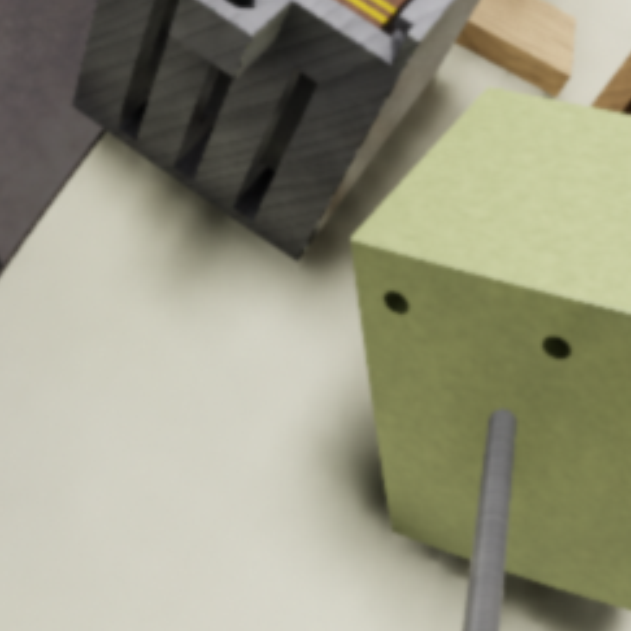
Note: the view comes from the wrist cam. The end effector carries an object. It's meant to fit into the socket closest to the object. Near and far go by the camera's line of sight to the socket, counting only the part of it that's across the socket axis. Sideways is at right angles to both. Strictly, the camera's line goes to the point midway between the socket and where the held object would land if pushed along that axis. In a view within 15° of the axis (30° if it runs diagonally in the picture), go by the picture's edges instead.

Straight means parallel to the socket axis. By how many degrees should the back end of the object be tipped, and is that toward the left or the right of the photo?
13°, toward the left.
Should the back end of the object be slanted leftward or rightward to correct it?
It should be slanted leftward.
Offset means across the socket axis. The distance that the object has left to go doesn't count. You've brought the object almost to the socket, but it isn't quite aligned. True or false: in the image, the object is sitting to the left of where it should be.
True
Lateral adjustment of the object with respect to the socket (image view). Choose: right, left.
Right
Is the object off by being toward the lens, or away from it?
Away from the lens, 2.8 mm.
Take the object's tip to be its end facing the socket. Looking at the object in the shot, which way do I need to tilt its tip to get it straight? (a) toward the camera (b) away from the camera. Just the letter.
a
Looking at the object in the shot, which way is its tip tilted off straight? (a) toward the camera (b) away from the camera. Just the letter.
b
